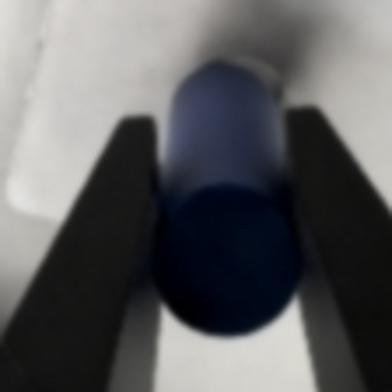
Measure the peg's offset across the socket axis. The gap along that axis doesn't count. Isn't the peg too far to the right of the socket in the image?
No
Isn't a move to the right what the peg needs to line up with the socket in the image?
Yes
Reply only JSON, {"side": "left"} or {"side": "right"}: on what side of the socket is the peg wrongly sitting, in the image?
{"side": "left"}
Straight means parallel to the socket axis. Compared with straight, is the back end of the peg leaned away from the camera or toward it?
Toward the camera
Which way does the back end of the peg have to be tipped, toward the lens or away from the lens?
Away from the lens
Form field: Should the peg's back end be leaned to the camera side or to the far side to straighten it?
The back end should be leaned 7° to the far side.
